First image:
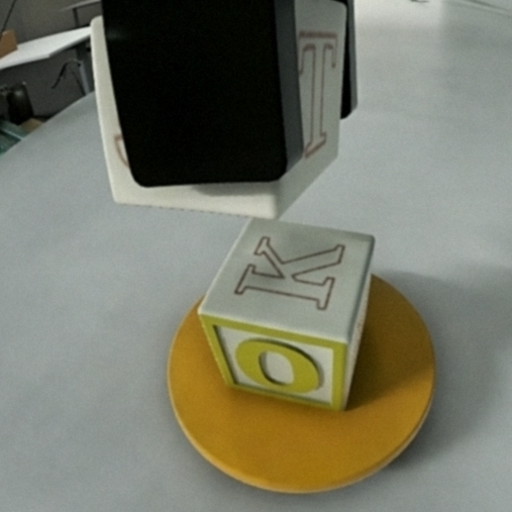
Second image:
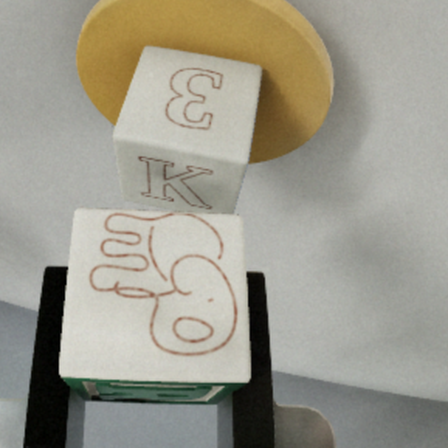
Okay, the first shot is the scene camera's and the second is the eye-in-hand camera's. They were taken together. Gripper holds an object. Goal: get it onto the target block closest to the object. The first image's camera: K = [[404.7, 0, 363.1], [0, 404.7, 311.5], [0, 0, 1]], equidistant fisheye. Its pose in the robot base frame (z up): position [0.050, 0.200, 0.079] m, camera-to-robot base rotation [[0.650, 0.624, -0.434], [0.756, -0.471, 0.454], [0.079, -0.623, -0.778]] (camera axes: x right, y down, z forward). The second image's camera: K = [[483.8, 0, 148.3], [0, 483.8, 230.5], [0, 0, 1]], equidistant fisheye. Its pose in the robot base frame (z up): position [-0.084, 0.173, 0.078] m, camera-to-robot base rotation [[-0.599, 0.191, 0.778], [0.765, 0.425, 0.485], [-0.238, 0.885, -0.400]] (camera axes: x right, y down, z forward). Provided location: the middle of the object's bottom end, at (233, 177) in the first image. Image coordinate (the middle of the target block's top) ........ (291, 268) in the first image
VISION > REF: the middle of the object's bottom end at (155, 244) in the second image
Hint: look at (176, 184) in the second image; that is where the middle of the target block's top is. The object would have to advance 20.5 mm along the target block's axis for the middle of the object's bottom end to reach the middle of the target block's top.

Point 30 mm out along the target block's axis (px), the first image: (284, 132)
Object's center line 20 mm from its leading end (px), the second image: (152, 340)
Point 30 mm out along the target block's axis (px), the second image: (146, 302)
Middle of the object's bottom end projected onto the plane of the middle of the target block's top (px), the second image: (176, 161)
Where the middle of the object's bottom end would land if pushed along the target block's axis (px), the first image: (246, 261)
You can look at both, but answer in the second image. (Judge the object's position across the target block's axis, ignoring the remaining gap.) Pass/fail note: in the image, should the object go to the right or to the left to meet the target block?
To the right
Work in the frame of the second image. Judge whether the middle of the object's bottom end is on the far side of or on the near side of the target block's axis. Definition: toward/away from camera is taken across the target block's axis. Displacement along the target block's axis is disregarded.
Near side
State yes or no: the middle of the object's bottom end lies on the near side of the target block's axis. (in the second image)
Yes
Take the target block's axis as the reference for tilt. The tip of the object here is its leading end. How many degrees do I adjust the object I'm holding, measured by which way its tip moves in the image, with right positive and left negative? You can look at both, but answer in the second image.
12°
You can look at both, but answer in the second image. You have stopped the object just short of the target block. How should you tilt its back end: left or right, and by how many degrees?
Left, 12°
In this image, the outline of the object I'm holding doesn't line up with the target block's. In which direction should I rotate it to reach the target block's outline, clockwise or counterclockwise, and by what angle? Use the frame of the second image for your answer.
Counterclockwise, 3°.
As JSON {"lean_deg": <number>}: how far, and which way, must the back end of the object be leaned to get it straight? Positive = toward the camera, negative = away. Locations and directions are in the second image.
{"lean_deg": -4}
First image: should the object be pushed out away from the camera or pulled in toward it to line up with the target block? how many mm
pulled in toward the camera, 3.8 mm
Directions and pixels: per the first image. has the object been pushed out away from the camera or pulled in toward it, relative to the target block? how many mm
pushed out away from the camera, 3.8 mm
